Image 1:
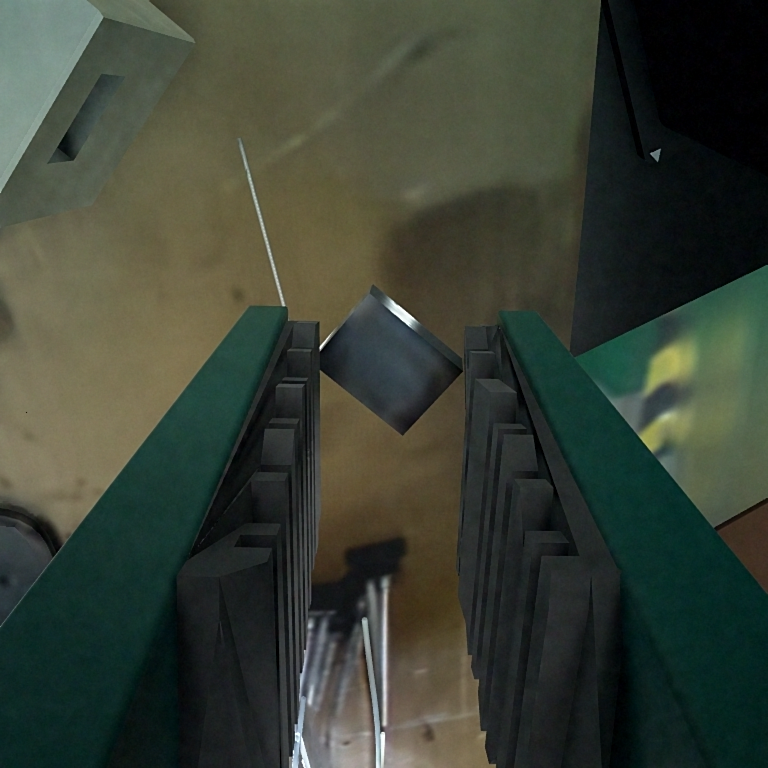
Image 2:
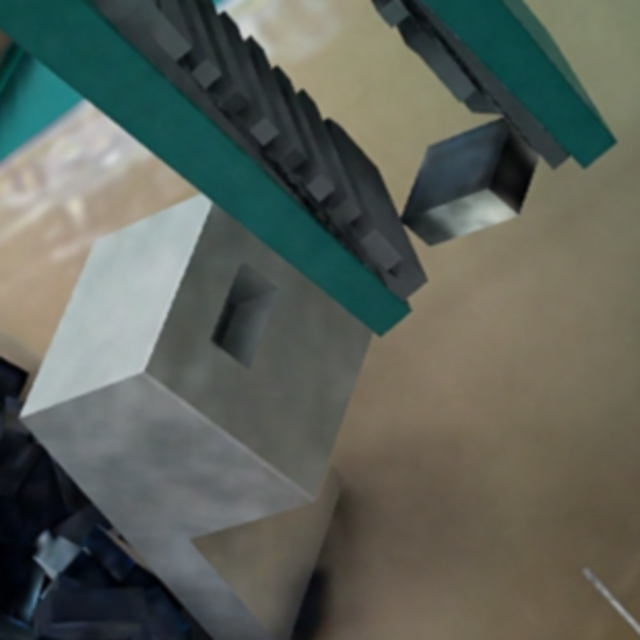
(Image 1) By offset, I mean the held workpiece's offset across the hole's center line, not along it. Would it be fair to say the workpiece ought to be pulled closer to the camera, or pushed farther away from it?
pushed
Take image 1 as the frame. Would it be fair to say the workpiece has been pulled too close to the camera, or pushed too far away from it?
pulled
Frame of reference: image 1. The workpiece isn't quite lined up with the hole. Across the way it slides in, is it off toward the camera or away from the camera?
toward
